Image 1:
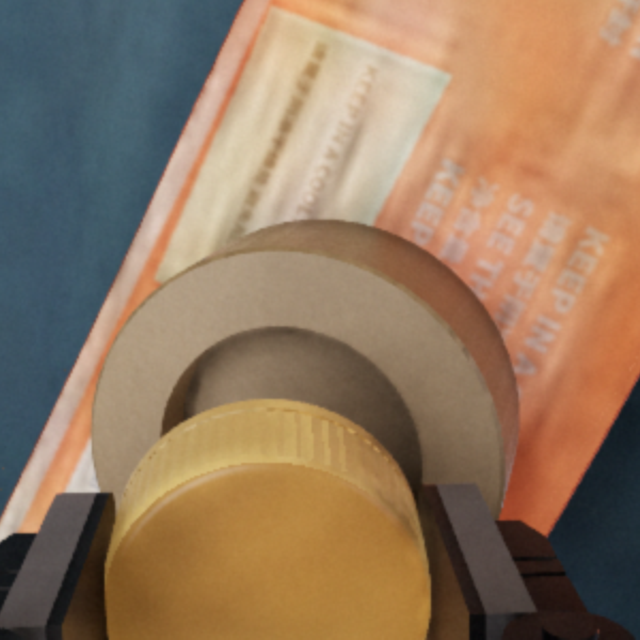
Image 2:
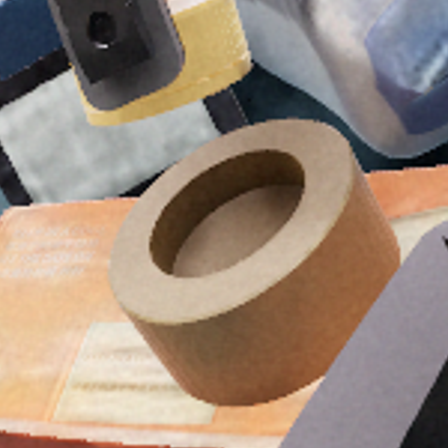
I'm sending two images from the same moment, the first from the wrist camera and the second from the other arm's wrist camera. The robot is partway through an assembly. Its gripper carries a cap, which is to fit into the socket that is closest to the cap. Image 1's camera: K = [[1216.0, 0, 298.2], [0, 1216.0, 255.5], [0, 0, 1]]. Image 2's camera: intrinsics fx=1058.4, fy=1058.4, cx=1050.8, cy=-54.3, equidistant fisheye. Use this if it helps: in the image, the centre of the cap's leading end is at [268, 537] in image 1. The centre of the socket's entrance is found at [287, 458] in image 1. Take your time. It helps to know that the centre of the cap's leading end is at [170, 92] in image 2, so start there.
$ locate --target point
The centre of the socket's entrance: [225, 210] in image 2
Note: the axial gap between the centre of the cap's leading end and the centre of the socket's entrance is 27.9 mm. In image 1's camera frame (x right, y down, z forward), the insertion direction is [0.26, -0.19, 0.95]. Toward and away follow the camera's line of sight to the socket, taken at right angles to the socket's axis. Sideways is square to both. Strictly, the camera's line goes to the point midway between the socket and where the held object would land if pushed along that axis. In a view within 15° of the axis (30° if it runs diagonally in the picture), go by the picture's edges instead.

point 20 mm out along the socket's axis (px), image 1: [249, 508]
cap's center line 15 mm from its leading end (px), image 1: [267, 601]
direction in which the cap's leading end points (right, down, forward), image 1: [-0.02, -0.29, 0.96]
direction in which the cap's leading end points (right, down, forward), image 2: [0.14, 0.96, 0.22]
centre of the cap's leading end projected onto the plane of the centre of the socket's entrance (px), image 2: [226, 197]
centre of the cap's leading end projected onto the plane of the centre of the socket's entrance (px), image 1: [319, 462]

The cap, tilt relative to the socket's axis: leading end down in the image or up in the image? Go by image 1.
up

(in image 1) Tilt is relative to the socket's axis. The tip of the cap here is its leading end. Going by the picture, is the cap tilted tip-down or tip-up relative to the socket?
tip-up

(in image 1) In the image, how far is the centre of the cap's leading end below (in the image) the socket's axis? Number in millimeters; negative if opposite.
0.2

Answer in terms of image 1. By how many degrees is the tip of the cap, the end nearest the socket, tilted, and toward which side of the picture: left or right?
16° to the left

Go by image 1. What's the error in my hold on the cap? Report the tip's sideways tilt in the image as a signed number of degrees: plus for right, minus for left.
-16°

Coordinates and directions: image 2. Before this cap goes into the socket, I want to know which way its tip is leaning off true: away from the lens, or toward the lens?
Toward the lens

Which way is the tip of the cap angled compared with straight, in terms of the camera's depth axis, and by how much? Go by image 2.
Toward the camera, 13°
